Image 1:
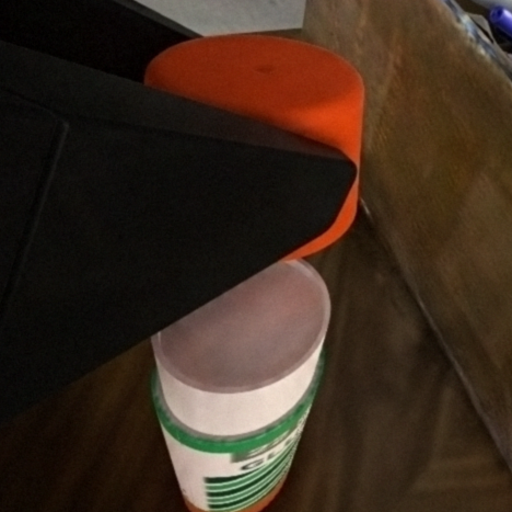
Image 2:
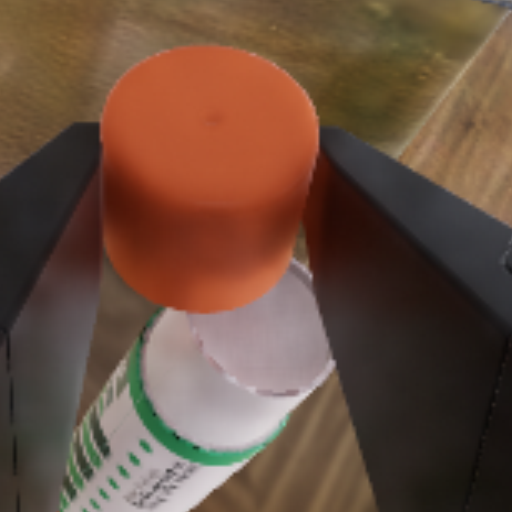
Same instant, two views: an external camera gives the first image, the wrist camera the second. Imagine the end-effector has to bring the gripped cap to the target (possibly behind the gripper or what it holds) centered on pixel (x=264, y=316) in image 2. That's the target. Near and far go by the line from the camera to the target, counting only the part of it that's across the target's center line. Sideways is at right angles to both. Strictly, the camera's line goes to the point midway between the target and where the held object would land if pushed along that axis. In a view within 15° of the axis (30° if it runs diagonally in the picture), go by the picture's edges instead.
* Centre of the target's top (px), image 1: (247, 312)
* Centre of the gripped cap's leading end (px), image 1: (269, 206)
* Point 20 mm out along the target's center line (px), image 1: (252, 237)
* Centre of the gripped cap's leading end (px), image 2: (198, 227)
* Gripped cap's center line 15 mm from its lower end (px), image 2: (206, 160)
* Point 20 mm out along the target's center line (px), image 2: (326, 245)
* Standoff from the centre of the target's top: 7 mm
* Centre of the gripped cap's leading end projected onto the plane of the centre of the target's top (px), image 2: (182, 253)
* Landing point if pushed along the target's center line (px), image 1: (267, 231)
